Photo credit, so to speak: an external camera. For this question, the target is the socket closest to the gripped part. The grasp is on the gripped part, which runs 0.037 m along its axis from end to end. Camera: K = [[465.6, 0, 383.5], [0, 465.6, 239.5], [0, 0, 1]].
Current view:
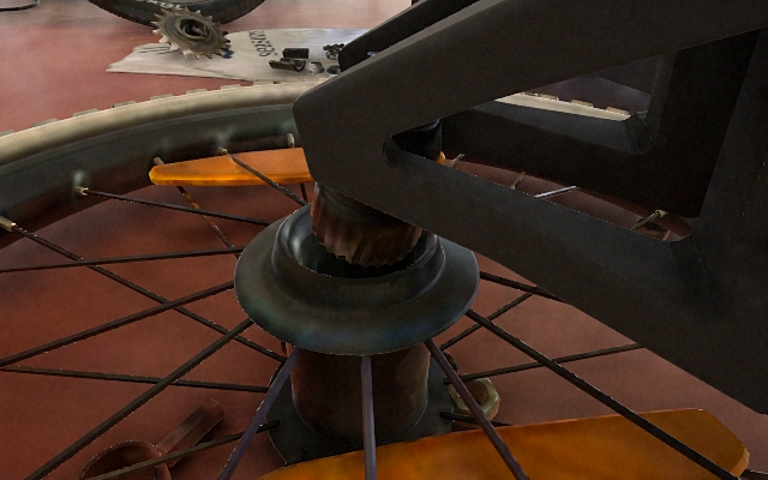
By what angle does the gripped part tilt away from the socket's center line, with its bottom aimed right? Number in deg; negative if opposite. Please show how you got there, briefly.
Bottom at [363, 232]
10 mm back along its center line: [371, 196]
If it were straight, that would be at [363, 191]
The difference has a component of 8.2 px right
At about 4.85 px/mm, that's 8.2 / 4.85 = 1.7 mm
Its tail end leans asin(1.7 / 10) = 10° that way, so its bottom points left
So: -10
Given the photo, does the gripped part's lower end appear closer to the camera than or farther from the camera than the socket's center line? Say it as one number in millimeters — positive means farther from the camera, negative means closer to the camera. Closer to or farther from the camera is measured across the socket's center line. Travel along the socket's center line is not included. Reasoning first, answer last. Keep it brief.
Bottom at [363, 232], socket at [357, 231]
Gap along the axis ≈ 4.1 mm
Pushed straight in, it lands at [363, 247]
Its miss has a component of 16.2 px closer to the camera
Scale that way ≈ 2.43 px/mm
Offset = 16.2 / 2.43 = 6.7 mm
So: -6.7
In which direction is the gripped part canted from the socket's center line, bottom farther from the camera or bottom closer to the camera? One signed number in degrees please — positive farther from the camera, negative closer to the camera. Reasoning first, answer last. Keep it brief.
If it were straight, the gripped part would be seen about 57° from end-on
It's seen about 48° from end-on
Its tail end leans 57 - 48 = 9° closer to the camera, so its bottom points farther from the camera
So: 9
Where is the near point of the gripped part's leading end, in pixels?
[362, 270]
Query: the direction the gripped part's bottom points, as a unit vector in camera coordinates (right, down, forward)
[-0.20, 0.71, 0.68]
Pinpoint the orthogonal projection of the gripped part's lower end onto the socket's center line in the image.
[357, 216]
